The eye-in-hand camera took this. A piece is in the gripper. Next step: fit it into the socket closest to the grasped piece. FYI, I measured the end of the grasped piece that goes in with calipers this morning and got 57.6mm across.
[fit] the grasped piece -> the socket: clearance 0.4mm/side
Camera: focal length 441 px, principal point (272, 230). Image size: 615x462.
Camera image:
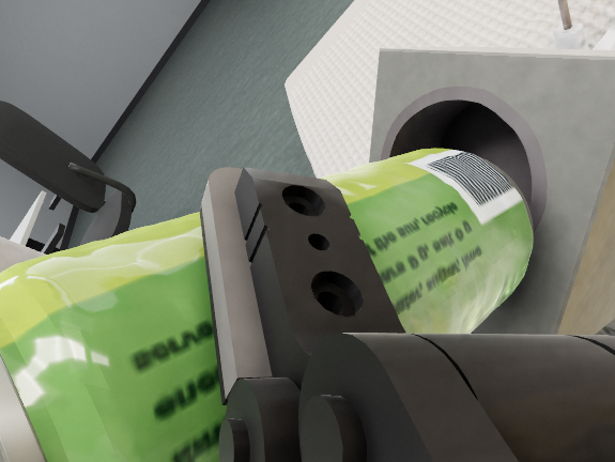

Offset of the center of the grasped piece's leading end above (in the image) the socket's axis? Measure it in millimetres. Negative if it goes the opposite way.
-15.0
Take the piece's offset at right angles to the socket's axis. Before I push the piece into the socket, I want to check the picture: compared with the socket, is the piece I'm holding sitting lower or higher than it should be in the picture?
lower
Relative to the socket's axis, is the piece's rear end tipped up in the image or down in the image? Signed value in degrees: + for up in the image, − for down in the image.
-4
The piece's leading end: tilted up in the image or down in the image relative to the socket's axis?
Up
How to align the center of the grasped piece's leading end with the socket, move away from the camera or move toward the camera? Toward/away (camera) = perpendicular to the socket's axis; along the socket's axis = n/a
Away
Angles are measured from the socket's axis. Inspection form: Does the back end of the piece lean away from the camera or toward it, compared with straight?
The back end leans 9° toward the camera.
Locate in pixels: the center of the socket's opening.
(448, 182)
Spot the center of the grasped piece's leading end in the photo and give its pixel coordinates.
(450, 226)
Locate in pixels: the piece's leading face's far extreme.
(391, 243)
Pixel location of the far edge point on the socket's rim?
(391, 203)
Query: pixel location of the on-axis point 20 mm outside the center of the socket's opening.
(412, 192)
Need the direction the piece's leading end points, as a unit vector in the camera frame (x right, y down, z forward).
[0.72, -0.26, 0.65]
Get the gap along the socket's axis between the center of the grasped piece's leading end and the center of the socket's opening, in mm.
9.9
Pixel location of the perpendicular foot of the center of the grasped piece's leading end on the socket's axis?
(431, 187)
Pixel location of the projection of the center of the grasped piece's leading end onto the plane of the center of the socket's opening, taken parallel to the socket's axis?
(467, 220)
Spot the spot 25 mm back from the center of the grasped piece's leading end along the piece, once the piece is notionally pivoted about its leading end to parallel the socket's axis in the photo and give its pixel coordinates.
(402, 244)
